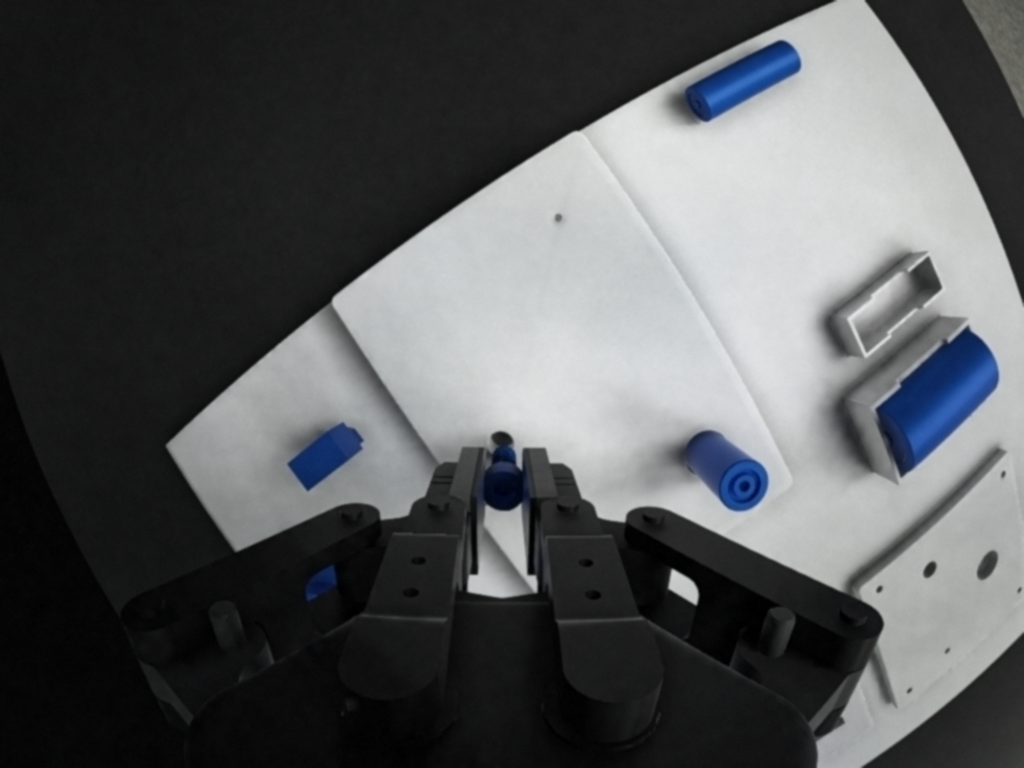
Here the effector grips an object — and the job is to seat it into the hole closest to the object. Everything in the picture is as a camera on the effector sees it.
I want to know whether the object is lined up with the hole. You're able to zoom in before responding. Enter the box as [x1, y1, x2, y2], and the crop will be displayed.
[460, 410, 560, 510]
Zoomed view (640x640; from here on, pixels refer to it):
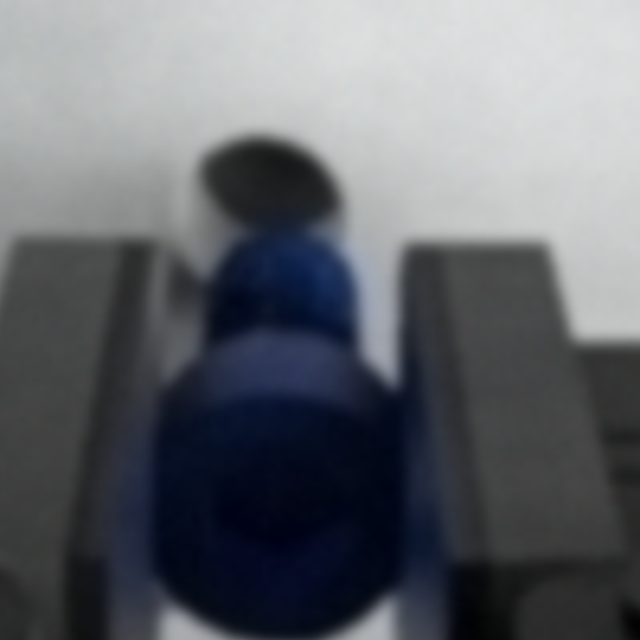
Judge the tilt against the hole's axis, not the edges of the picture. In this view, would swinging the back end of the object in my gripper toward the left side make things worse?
No
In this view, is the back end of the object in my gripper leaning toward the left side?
No
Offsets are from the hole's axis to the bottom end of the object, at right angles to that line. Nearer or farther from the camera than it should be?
farther
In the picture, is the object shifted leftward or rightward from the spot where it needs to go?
It's shifted rightward.
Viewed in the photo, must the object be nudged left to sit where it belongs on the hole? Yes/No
Yes
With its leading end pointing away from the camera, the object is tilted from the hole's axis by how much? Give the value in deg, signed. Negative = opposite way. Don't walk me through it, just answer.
-4
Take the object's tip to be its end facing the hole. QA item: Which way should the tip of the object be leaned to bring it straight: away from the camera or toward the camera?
The tip should be leaned 4° away from the camera.
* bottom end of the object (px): (282, 301)
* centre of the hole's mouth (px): (259, 219)
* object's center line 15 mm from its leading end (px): (280, 410)
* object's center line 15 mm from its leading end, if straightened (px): (262, 385)
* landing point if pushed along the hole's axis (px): (286, 285)
